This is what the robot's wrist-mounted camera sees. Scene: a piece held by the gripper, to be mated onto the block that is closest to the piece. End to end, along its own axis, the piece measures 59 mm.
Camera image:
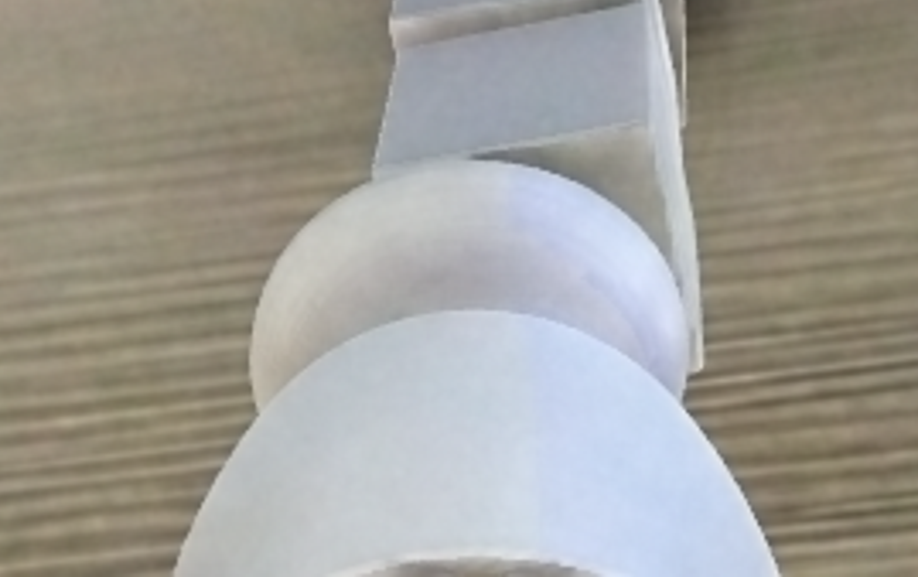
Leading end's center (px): x=469, y=350
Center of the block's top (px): x=538, y=279
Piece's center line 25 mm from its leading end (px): x=473, y=525
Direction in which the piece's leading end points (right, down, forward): [0.00, -0.31, 0.95]
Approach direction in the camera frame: [0.06, -0.31, 0.95]
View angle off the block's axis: 32 degrees
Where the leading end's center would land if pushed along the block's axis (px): x=478, y=259
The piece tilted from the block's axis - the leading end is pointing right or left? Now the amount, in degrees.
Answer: Left, 4 degrees
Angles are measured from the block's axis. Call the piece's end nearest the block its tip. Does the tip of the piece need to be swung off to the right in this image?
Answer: Yes.
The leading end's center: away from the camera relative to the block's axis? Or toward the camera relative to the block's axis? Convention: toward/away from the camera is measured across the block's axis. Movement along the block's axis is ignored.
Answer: Toward
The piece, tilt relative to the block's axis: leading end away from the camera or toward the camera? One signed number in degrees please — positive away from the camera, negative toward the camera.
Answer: 0
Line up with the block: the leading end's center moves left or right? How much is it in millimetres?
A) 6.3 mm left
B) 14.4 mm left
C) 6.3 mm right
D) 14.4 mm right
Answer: C
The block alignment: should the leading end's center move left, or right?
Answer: Right
